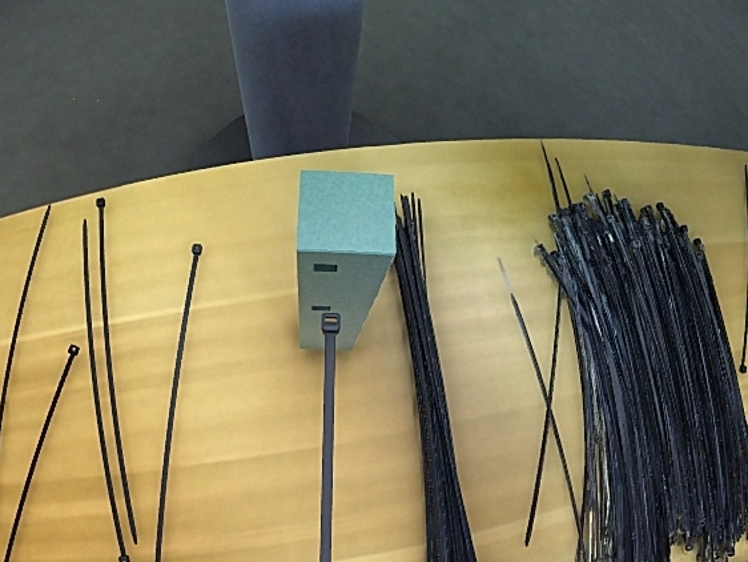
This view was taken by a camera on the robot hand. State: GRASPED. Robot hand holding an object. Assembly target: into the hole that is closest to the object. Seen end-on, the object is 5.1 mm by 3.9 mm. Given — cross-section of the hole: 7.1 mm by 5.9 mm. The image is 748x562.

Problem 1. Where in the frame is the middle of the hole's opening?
(325, 268)
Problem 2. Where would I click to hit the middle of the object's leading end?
(330, 314)
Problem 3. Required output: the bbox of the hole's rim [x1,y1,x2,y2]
[313, 263, 338, 272]
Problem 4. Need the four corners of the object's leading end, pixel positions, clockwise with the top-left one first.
(321, 311), (340, 312), (339, 317), (321, 317)
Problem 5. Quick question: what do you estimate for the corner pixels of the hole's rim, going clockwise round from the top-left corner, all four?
(313, 263), (338, 264), (336, 272), (313, 271)
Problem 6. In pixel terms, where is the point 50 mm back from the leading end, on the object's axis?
(327, 499)
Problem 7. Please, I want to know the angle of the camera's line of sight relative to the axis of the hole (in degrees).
68°
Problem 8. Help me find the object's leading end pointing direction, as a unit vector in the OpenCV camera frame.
[0.02, -0.95, 0.32]
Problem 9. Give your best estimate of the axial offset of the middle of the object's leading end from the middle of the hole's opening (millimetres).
15 mm
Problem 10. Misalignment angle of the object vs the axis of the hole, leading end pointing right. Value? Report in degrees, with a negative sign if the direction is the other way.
0
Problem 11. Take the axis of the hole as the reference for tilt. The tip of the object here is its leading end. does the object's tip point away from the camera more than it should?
yes
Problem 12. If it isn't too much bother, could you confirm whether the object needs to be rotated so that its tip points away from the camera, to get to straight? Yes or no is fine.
No
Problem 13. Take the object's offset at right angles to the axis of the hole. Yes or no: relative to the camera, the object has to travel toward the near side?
No
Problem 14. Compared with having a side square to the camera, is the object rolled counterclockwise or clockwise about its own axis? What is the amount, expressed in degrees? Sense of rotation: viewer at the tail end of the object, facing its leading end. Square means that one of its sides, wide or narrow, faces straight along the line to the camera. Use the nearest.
Unclear from this view: somewhere between 29° clockwise and 5° counterclockwise. A closer look or another angle would help.
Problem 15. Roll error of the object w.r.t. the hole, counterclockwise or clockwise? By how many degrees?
Unclear from this view: somewhere between 26° clockwise and 8° counterclockwise. I'd look again from closer, or from another side.
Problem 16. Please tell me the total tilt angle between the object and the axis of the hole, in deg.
6°
